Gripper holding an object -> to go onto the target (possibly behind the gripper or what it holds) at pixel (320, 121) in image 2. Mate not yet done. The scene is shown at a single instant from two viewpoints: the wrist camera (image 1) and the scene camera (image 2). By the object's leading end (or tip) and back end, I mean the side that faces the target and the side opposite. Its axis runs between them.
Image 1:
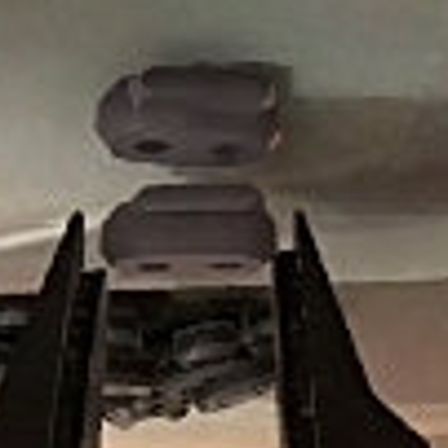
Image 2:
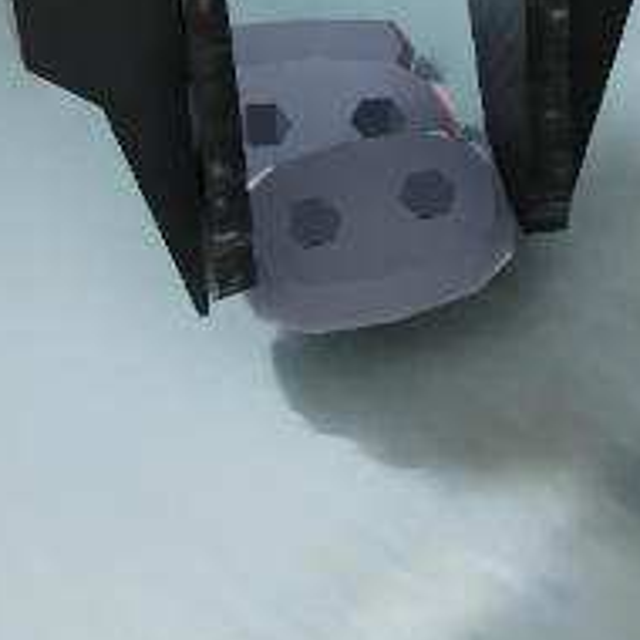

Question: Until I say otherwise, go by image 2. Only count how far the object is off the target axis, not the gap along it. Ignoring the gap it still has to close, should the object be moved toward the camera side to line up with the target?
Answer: No

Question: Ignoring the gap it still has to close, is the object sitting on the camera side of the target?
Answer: Yes

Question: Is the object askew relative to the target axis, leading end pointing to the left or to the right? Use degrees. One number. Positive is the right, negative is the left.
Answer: 0.3
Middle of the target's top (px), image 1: x=189, y=148
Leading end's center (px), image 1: x=188, y=210
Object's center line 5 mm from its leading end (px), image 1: x=188, y=249
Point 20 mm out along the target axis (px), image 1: x=193, y=320
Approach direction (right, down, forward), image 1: [-0.03, -0.86, 0.50]
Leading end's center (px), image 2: x=368, y=254
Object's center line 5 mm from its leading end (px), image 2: x=370, y=222
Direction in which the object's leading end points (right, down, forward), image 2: [-0.15, 0.37, 0.92]
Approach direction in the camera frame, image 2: [-0.15, 0.41, 0.90]
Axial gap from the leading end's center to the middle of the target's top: 0.0028 m
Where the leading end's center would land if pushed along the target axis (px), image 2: x=368, y=274
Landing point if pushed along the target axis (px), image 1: x=188, y=189
